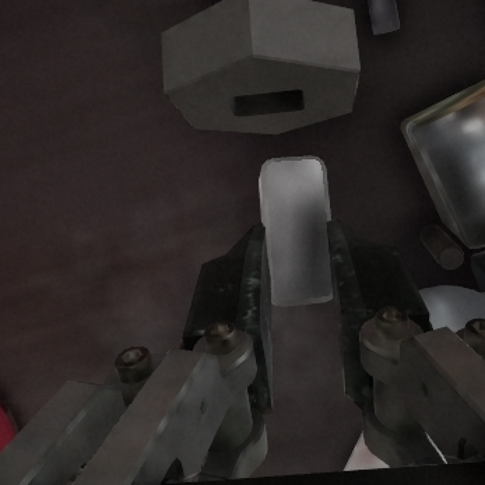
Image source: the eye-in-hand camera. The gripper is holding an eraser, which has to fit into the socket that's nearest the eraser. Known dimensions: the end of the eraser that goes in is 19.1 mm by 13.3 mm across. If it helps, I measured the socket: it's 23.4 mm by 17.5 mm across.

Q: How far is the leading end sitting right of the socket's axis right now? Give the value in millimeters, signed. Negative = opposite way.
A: 5.7
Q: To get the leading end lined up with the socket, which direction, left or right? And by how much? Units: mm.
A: left, 5.7 mm
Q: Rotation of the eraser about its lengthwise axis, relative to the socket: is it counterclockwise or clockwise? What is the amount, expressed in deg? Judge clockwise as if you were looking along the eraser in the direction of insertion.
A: clockwise, 10°
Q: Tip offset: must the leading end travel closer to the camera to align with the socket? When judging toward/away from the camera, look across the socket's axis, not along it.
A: no
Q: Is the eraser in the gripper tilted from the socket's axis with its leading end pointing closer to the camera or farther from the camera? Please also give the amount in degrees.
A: farther, 1°
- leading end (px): [290, 161]
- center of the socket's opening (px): [267, 104]
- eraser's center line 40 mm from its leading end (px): [302, 297]
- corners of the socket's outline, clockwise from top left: [225, 97], [303, 88], [304, 110], [235, 117]
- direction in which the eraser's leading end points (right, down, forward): [-0.08, -0.98, 0.18]
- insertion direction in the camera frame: [-0.08, -0.98, 0.16]
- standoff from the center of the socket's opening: 20.3 mm
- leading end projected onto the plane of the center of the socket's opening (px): [284, 97]
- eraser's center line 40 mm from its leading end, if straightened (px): [302, 297]
